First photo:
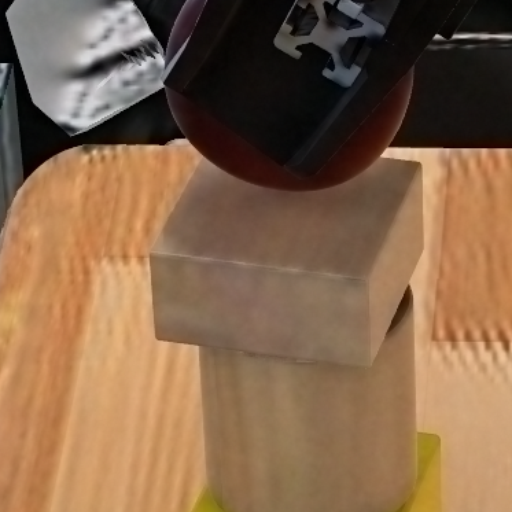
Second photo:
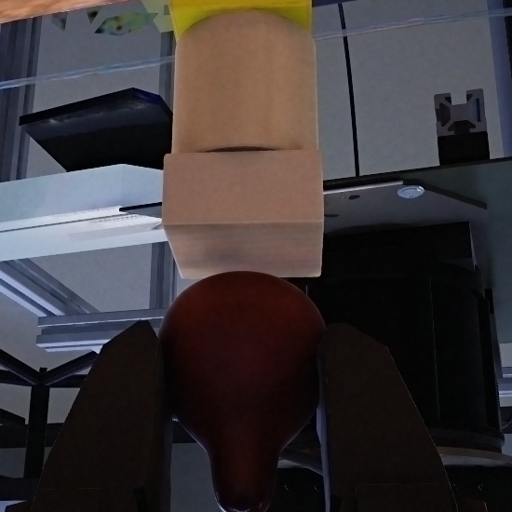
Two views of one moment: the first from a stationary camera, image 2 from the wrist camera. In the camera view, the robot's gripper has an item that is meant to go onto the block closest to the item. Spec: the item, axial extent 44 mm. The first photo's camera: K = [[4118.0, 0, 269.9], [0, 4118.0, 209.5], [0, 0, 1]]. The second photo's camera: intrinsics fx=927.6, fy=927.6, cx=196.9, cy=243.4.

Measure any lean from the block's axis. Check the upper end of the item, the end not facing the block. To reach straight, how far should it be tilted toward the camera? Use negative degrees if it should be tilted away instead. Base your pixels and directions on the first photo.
-8°
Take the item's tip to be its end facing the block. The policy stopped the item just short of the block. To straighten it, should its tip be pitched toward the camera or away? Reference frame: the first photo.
Its tip should be pitched toward the camera.
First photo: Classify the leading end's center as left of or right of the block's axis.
Left
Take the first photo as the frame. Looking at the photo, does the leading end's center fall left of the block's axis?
Yes
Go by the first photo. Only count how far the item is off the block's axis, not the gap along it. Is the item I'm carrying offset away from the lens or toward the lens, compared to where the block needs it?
It's offset away from the lens.
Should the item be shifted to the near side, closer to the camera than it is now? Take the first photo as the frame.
Yes
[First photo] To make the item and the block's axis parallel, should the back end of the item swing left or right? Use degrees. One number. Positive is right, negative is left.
-19
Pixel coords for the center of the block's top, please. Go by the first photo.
[287, 204]
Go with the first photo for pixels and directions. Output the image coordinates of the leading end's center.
[262, 136]
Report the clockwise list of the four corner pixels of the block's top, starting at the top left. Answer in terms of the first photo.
[211, 132], [424, 158], [368, 279], [146, 250]
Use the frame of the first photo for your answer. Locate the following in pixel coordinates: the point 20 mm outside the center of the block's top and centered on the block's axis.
[281, 75]
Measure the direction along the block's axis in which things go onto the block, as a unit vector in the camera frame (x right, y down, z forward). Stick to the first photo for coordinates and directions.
[0.04, 0.84, 0.55]
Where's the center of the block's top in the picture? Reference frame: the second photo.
[246, 253]
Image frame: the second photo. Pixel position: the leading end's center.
[242, 305]
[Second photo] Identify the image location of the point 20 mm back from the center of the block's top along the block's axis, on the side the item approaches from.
[245, 353]
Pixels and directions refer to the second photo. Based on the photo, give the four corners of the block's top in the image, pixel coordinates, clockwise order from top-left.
[159, 224], [325, 221], [321, 277], [179, 279]
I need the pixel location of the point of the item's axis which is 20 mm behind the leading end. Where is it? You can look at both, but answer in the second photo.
[243, 393]
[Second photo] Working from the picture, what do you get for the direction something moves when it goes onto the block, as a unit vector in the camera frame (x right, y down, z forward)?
[0.02, -0.93, 0.37]
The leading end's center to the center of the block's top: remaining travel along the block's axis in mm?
9.6 mm
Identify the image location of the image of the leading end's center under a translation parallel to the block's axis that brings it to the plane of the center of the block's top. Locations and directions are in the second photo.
[242, 259]
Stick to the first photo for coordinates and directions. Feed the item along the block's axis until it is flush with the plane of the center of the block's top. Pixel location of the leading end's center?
[265, 197]
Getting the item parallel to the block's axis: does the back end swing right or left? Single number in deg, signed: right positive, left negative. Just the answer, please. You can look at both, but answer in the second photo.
-1
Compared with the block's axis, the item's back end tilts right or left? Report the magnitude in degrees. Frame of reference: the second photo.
Right, 1°
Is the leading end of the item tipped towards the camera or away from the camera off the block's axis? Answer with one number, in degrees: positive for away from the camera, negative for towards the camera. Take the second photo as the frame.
21
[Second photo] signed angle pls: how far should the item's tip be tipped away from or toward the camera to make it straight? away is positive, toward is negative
-21°
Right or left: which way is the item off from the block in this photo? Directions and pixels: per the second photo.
It's off to the left.
